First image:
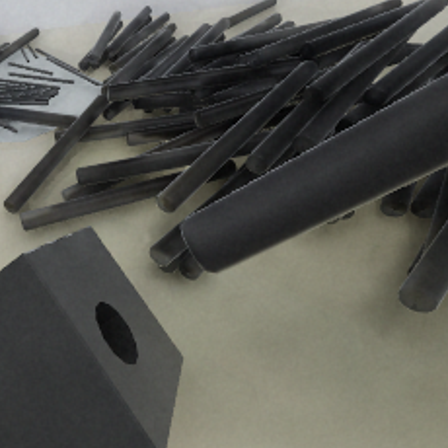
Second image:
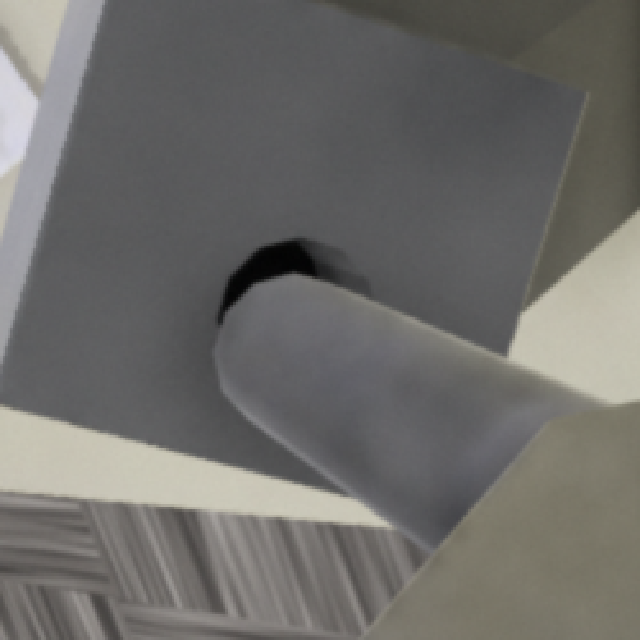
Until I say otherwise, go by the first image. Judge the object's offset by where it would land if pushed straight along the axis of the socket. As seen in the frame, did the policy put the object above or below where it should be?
Above
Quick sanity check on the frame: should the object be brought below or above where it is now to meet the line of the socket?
Below
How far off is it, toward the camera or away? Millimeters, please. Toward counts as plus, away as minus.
+2.1 mm
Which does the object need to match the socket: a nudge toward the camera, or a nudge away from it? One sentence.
It needs a nudge away from the camera.
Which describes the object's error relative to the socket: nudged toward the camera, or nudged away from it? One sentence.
It's nudged toward the camera.
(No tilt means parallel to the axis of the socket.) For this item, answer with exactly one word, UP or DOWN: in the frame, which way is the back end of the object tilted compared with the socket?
DOWN
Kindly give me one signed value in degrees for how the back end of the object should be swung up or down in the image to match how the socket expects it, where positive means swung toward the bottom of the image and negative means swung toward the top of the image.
-5°
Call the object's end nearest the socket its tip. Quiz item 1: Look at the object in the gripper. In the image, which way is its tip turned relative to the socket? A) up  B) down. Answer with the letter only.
A
